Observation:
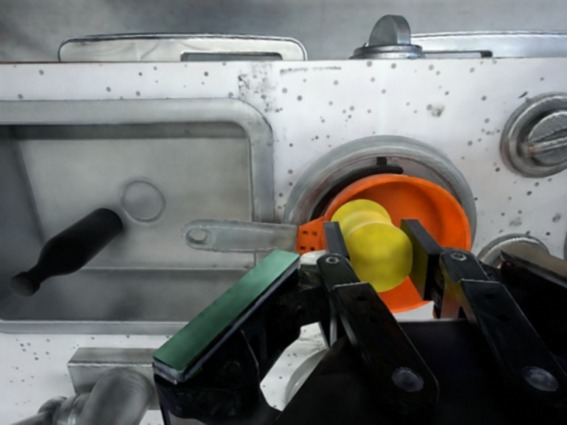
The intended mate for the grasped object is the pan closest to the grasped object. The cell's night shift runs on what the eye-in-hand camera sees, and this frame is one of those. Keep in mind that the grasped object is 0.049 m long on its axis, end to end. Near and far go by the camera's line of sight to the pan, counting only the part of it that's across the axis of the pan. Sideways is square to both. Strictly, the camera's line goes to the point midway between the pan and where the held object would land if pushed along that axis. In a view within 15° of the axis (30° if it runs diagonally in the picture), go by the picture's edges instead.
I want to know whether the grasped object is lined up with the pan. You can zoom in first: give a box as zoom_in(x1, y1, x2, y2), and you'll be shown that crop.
zoom_in(120, 40, 460, 380)
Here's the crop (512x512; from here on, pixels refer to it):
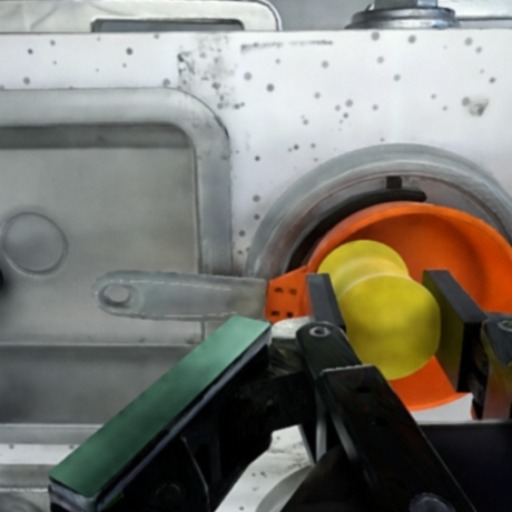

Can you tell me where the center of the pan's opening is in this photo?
(409, 316)

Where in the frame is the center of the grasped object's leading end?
(361, 285)

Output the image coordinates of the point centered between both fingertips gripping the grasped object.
(373, 297)

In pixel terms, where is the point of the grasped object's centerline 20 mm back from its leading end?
(372, 304)

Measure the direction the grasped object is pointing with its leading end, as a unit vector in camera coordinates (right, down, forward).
[0.04, -0.27, 0.96]

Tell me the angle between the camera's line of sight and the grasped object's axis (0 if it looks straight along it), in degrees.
21

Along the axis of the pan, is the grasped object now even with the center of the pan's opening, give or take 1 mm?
no

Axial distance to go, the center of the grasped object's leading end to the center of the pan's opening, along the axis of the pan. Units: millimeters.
6 mm

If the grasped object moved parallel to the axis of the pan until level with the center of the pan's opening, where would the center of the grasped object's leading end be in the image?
(358, 278)

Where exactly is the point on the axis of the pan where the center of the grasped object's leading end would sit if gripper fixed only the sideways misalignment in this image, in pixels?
(414, 323)

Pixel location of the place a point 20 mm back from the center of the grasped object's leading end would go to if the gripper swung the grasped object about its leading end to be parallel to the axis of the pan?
(372, 309)

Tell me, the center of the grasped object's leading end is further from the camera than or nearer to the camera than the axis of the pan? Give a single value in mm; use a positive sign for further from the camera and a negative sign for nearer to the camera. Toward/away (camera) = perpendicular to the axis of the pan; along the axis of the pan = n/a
-24

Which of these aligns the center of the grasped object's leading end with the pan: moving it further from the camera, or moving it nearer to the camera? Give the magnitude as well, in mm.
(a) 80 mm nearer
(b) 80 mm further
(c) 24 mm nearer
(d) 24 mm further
d

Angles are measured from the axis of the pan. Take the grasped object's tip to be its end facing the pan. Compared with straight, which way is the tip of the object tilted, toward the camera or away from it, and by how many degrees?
Away from the camera, 5°

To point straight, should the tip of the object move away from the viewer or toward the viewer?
toward
